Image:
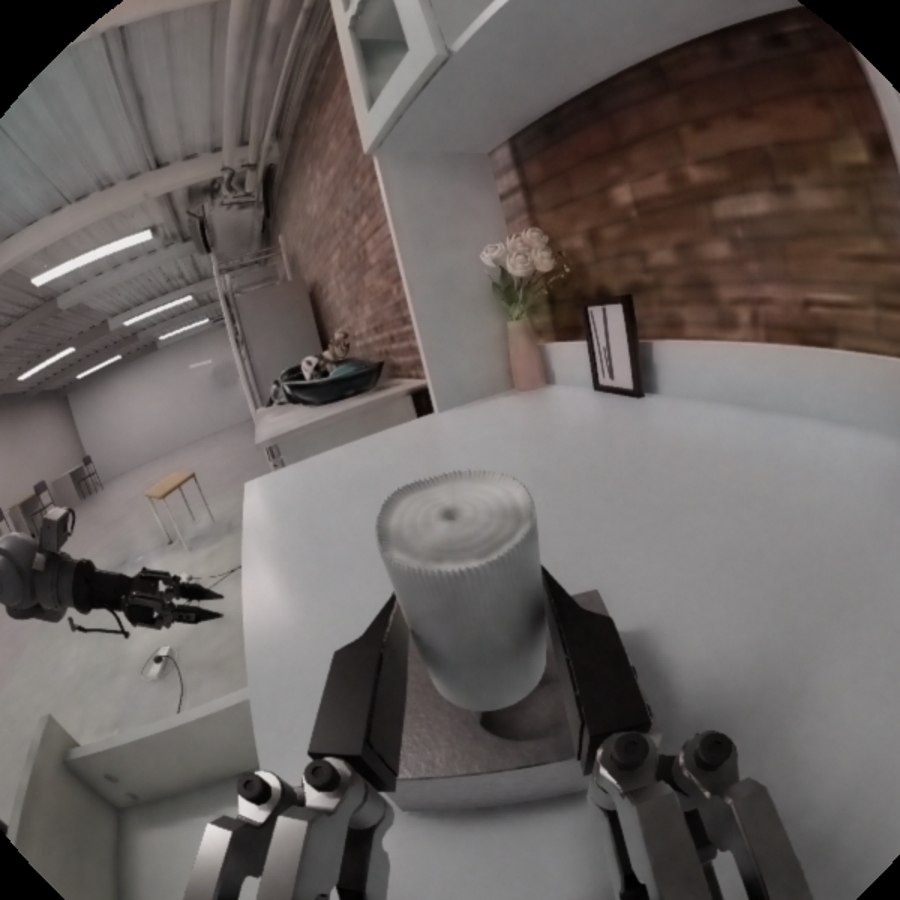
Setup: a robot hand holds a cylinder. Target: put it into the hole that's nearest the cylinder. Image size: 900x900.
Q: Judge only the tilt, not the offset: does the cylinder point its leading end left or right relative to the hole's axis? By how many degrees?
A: 1° left
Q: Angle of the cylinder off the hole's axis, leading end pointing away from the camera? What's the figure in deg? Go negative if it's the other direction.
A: 10
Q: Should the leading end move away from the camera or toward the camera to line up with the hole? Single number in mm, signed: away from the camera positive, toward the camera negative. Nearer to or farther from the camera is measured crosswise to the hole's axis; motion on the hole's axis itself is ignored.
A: -2.0
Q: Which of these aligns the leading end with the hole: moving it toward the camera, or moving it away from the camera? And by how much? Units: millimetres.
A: 2.0 mm toward
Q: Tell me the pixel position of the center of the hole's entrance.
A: [526, 691]
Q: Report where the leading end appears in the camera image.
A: [487, 661]
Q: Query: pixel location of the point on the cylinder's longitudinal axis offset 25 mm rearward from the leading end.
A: [476, 616]
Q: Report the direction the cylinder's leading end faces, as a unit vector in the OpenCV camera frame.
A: [0.17, 0.84, 0.52]
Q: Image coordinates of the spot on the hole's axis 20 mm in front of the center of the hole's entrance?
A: [519, 656]
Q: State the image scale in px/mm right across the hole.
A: 2.8
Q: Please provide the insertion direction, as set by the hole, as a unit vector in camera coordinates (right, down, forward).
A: [0.21, 0.91, 0.36]
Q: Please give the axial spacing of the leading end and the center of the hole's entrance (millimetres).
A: 18.7
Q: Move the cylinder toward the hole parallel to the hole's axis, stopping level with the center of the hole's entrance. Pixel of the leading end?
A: [496, 694]
